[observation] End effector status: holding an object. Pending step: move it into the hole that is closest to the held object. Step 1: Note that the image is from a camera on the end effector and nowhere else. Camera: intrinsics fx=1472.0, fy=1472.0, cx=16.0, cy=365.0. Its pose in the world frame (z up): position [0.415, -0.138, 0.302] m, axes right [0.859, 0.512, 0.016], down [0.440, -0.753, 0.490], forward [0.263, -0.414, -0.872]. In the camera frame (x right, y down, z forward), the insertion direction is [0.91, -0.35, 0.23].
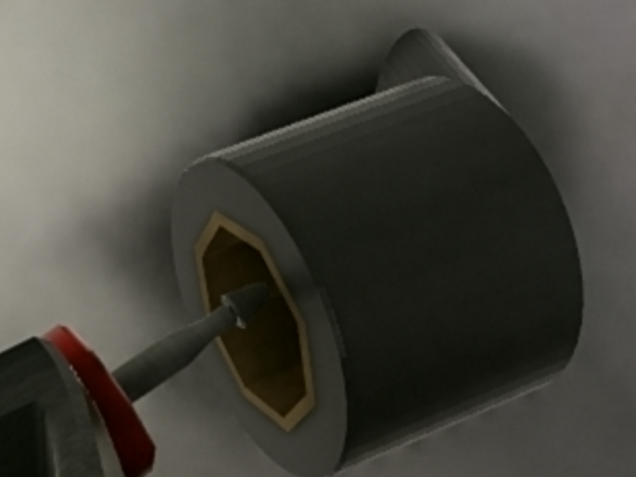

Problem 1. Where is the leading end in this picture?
(267, 288)
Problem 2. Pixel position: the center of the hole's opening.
(251, 322)
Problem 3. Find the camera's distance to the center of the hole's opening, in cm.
16.4 cm
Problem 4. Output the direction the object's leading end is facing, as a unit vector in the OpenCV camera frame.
[0.83, -0.56, 0.07]
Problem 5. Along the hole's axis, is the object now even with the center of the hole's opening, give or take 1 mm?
yes
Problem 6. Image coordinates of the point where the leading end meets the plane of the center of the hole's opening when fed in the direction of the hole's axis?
(272, 286)
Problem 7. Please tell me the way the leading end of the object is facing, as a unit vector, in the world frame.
[0.48, 0.81, -0.32]
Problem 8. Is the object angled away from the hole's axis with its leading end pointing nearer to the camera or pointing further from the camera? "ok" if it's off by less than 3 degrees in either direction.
nearer
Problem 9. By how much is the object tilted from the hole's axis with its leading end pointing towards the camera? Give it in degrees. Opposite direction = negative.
+9.7
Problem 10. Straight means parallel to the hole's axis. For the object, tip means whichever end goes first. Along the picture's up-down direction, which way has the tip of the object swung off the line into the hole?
Upward
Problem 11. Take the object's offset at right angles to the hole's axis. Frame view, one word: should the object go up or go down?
down
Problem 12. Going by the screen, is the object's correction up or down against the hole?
The correction is down on the screen.
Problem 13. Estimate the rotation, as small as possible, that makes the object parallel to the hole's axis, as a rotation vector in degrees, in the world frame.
[-5, -3, -15]
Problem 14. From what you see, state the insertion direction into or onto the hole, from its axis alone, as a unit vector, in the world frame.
[0.69, 0.63, -0.36]
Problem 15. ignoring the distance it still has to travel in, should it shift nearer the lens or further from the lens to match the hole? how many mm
further from the lens, 8.7 mm
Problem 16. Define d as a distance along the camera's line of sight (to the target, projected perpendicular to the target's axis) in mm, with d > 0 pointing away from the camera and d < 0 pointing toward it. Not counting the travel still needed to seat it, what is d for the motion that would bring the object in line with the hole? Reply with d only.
8.7
